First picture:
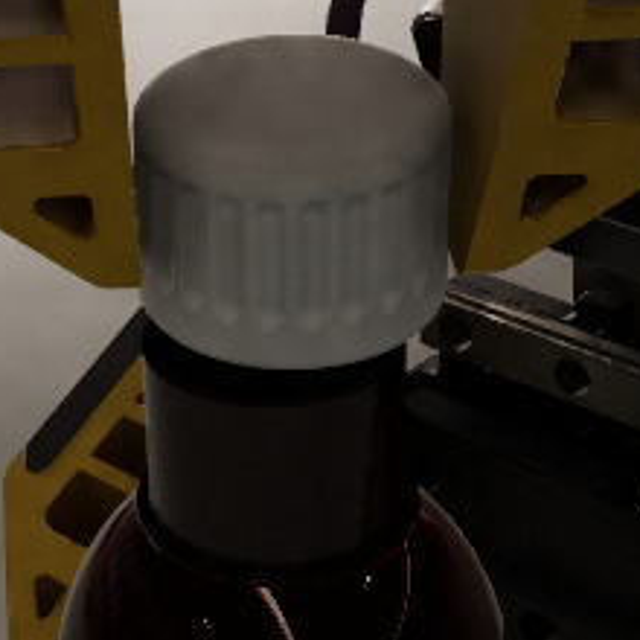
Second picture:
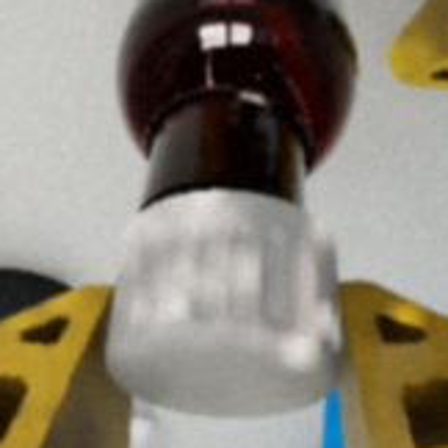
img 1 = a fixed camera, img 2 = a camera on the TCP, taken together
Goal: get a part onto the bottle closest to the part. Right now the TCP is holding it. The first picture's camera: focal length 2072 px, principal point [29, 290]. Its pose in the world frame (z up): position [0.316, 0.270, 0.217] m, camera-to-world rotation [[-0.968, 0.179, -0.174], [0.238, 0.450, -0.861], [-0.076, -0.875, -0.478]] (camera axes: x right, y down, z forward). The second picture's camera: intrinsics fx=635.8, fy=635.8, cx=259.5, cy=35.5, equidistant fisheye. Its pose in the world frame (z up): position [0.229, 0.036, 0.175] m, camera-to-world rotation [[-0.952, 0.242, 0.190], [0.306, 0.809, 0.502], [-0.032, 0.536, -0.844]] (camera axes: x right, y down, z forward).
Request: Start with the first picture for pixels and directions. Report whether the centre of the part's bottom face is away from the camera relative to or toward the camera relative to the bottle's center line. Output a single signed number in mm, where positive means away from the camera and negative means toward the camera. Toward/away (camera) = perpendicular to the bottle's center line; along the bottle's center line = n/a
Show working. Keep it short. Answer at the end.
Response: The first picture: leading end at [290, 279], bottle at [272, 338]
The second picture: leading end at [230, 254], bottle at [219, 240]
Let g be the gap along the axis, d the offset away from the first picture's camera, and s the offset to the right in the first picture
s ≈ 1.8 mm
In the first picture it looks 5.6 mm out along the axis: 0.86 g + 0.5 d = 5.6
In the second picture it looks 1.9 mm out along the axis: 0.78 g - 0.63 d - 0.05 s = 1.9
Solving: g = 4.9 mm, d = 2.9 mm
Final answer: 2.9

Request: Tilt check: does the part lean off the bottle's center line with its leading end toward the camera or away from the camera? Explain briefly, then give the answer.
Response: If it were straight, the part would be seen about 61° from end-on
It's seen about 56° from end-on
Its back end leans 61 - 56 = 5° toward the camera, so its leading end points away from the camera
Final answer: Away
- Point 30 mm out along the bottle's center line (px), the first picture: [266, 50]
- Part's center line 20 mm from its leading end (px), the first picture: [290, 99]
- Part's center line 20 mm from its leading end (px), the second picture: [222, 387]
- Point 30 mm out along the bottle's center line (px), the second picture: [201, 427]
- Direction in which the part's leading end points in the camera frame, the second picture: [0.02, -0.61, 0.79]
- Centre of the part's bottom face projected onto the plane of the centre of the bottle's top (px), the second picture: [232, 228]
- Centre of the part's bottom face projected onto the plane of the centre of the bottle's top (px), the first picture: [291, 322]

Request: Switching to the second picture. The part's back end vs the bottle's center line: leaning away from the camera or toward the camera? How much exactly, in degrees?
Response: Away, 5 deg

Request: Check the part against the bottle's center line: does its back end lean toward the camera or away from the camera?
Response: Away
